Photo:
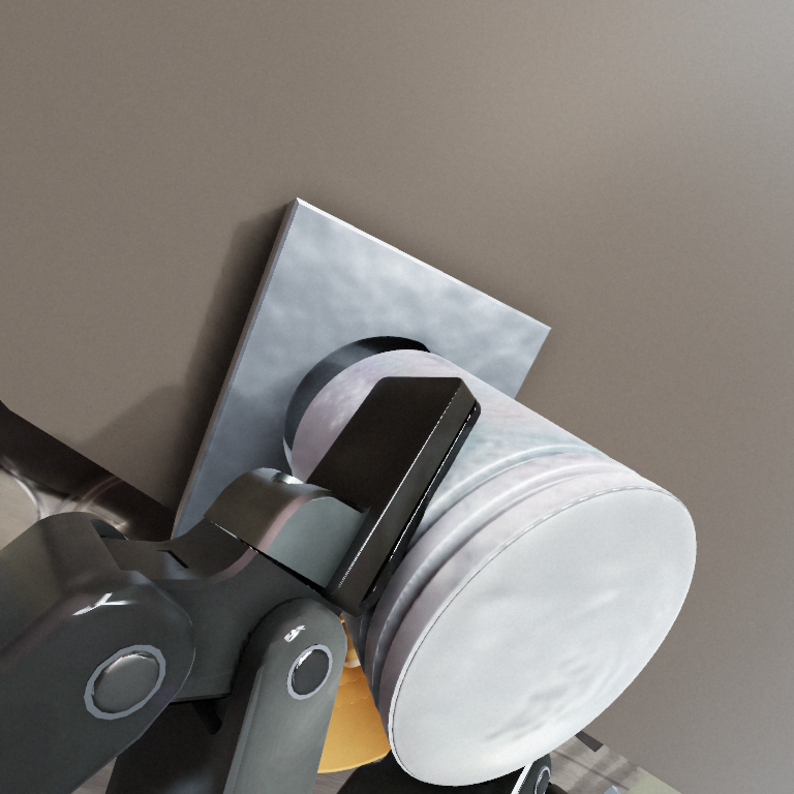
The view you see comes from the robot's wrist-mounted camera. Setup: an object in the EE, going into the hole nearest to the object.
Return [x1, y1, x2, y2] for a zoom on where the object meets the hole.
[190, 250, 670, 730]
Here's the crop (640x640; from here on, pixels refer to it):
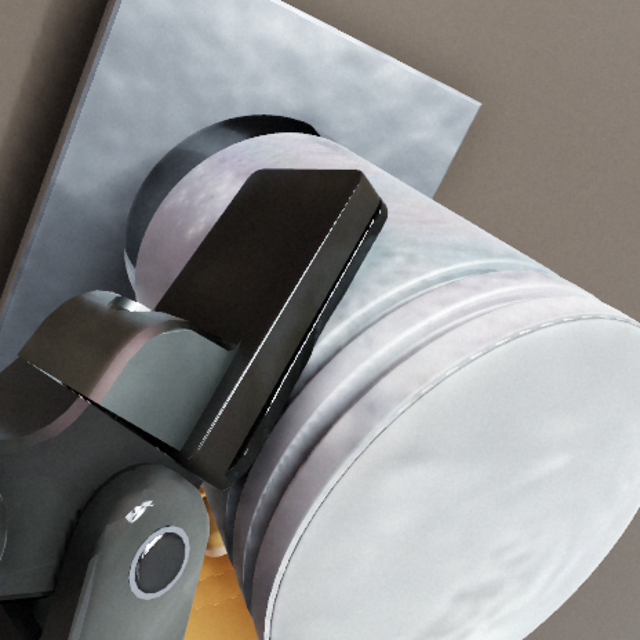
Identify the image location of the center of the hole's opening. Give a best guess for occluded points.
(254, 239)
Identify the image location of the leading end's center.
(271, 263)
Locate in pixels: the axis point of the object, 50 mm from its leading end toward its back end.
(408, 426)
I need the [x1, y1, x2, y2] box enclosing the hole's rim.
[124, 114, 369, 347]
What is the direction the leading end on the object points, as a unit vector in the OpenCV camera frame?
[-0.40, -0.37, 0.84]
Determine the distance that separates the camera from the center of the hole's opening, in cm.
13.7 cm
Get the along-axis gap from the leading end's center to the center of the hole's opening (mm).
13 mm
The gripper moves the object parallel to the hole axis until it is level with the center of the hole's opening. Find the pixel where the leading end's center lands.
(254, 238)
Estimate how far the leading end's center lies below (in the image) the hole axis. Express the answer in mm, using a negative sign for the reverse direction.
0
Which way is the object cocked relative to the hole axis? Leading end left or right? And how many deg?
left, 5°
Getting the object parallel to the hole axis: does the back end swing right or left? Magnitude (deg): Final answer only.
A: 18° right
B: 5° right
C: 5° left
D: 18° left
C
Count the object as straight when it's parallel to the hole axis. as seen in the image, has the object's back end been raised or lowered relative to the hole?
it's been lowered.
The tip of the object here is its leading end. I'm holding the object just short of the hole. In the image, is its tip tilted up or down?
Up
